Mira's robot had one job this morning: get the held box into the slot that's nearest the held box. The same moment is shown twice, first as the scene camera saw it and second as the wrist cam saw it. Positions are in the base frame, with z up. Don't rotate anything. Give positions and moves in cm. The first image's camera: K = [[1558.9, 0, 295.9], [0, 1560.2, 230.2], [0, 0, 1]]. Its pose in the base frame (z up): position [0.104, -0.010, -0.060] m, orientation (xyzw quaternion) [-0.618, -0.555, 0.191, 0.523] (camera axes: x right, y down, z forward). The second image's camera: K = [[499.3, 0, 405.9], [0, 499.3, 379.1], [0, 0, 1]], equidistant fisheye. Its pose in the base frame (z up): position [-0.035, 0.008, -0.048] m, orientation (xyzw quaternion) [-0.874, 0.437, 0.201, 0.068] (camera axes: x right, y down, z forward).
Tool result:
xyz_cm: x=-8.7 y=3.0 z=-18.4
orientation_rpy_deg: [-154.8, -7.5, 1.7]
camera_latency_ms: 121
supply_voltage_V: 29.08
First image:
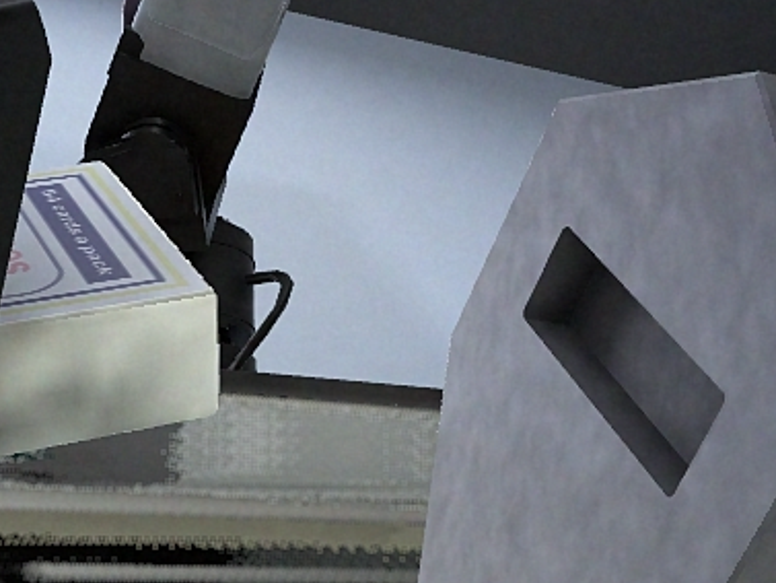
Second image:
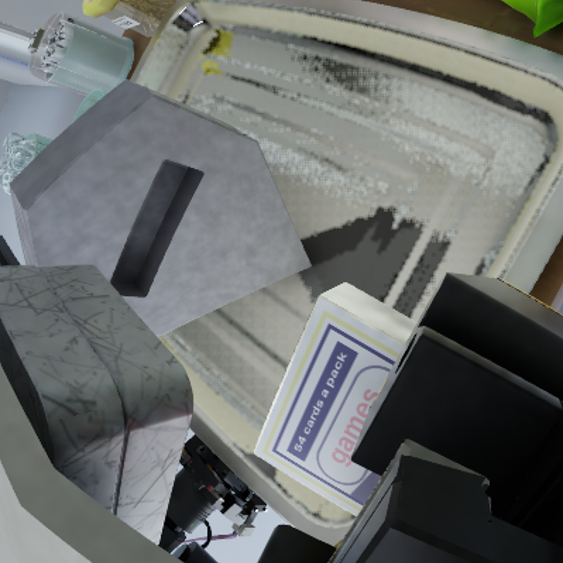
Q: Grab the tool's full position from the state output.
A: x=-8.7 y=3.0 z=-18.4
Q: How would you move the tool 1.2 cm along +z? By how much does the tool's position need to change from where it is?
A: x=0.0 y=0.0 z=1.2
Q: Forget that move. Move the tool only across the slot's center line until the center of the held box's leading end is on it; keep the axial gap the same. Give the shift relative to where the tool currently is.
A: x=0.0 y=0.0 z=0.0
